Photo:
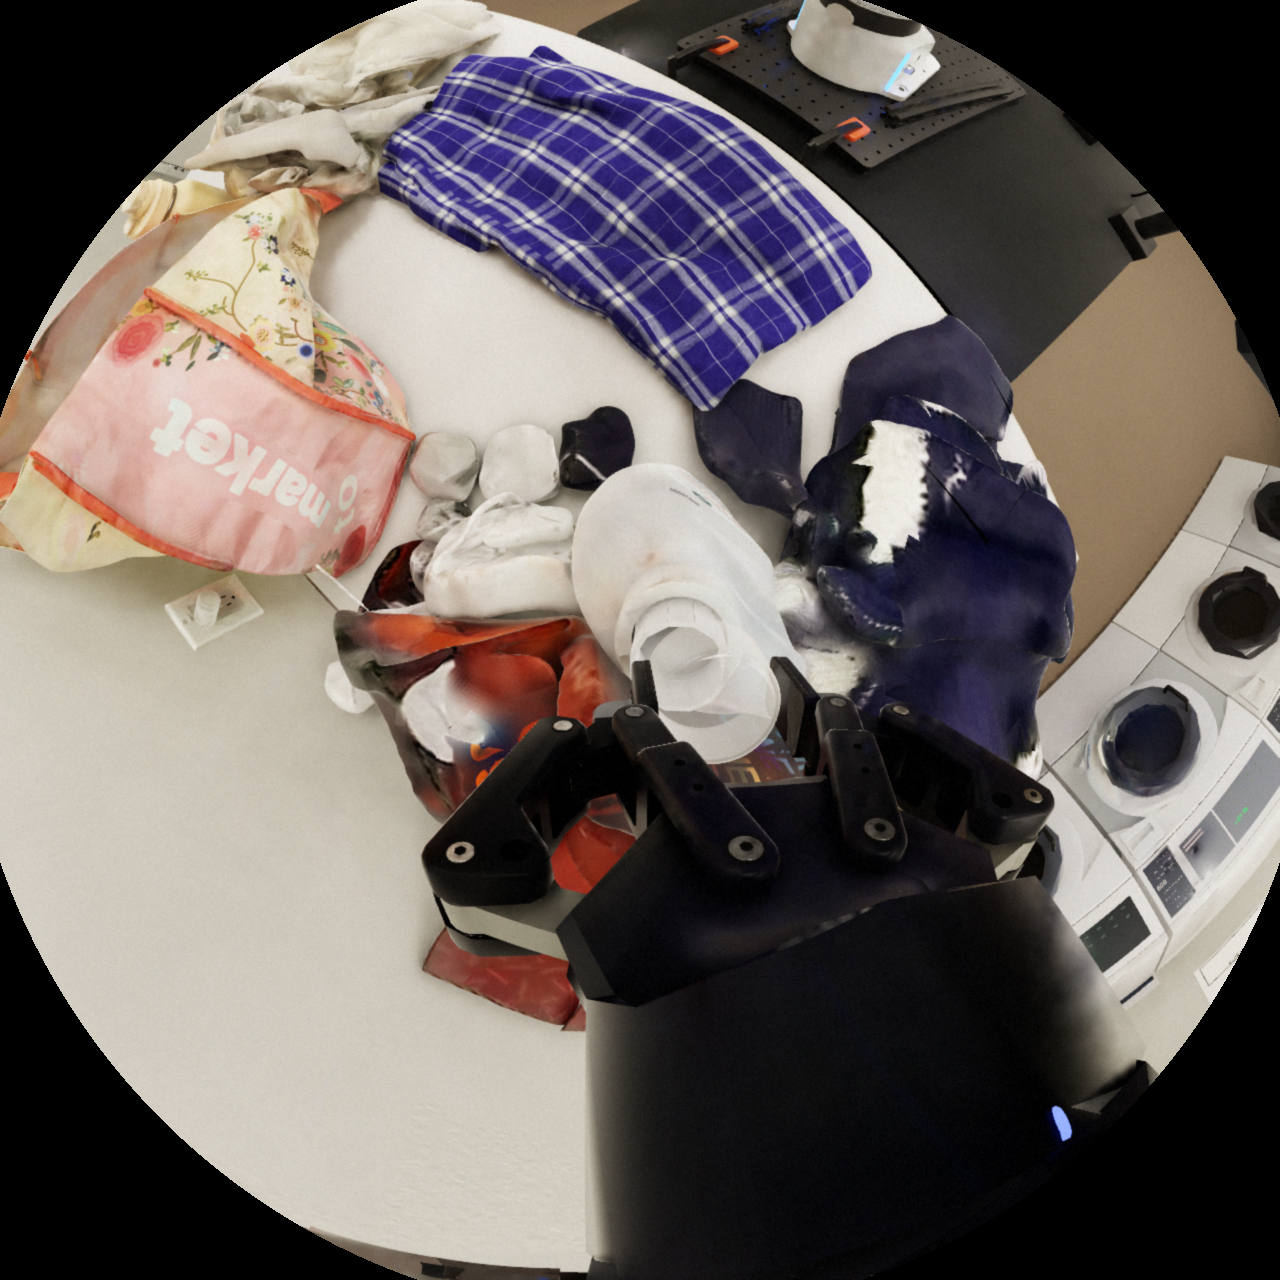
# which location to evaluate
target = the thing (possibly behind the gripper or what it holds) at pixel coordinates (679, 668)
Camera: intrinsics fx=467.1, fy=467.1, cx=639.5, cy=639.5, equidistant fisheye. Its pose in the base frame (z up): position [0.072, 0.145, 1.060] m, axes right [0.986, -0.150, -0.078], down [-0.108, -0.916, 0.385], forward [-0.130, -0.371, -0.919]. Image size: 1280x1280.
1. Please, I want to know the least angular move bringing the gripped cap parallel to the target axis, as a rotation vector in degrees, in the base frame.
[1, -7, 0]
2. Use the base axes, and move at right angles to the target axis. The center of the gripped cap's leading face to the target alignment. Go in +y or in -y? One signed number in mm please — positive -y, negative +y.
-0.8
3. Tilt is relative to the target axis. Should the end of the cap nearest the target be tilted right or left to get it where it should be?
right
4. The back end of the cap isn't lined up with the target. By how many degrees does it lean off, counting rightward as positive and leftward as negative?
+7°
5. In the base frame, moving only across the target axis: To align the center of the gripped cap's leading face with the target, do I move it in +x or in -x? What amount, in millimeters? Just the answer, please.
9.9 mm -x
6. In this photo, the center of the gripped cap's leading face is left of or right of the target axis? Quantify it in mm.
9.9 mm right
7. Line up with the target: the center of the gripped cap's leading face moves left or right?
Left
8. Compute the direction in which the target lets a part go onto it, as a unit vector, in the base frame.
[0.00, 0.00, -1.00]
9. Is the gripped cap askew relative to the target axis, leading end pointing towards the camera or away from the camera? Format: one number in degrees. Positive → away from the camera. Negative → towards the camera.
1
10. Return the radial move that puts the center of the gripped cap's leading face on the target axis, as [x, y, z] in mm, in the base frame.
[-9.9, 0.8, 0.0]
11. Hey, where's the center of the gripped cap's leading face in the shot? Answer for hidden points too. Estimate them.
(705, 677)
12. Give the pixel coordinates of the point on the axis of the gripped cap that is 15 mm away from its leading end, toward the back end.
(713, 696)
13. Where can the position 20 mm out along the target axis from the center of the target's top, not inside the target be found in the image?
(679, 693)
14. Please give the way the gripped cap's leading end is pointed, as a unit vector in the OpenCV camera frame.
[-0.04, -0.36, 0.93]
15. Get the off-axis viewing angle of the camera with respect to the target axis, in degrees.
26
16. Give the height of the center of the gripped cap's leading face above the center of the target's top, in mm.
8.2
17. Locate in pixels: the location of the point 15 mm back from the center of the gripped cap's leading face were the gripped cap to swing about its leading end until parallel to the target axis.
(708, 697)
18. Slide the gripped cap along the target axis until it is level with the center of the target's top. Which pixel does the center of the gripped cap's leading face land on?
(704, 668)
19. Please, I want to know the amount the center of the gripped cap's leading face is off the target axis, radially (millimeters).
10.0
